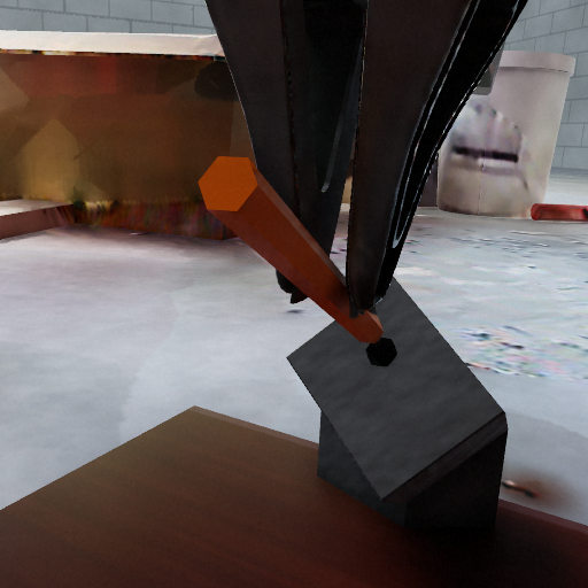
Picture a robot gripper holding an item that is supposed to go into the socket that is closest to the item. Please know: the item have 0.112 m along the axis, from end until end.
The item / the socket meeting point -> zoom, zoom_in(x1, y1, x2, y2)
zoom_in(320, 280, 440, 400)
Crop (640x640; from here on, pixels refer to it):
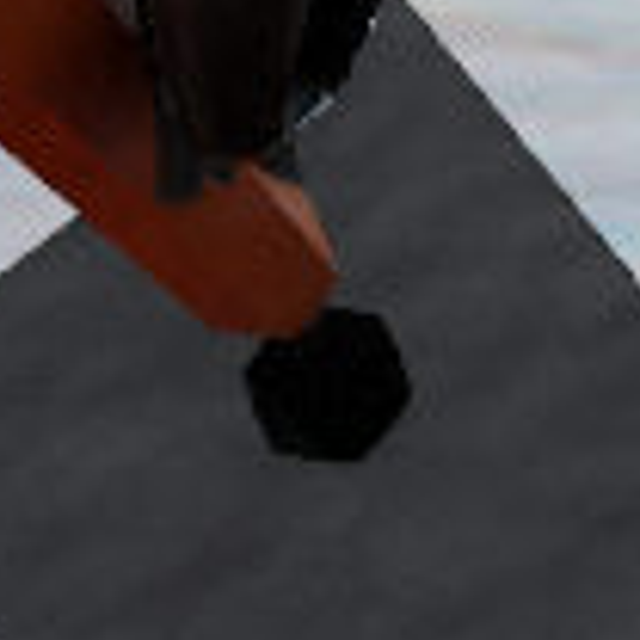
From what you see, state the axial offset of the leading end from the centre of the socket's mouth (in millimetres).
15.1 mm
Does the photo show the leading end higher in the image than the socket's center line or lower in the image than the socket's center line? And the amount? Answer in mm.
Lower, 0.5 mm
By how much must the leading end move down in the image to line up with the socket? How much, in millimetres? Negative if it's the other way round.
-0.5
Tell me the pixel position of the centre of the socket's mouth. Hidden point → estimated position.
(326, 383)
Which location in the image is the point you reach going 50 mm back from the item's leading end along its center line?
(114, 114)
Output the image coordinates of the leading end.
(318, 325)
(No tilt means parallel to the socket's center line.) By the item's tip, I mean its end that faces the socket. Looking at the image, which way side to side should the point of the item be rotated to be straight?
Right
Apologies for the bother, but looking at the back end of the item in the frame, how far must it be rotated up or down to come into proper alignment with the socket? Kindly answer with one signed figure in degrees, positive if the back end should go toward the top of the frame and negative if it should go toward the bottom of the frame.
+5°
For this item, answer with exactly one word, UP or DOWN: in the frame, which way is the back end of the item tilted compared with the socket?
DOWN
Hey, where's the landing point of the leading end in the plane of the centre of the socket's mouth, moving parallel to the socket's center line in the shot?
(371, 388)
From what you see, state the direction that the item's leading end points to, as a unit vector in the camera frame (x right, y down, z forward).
[0.29, 0.24, 0.93]
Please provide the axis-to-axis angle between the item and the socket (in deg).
5°
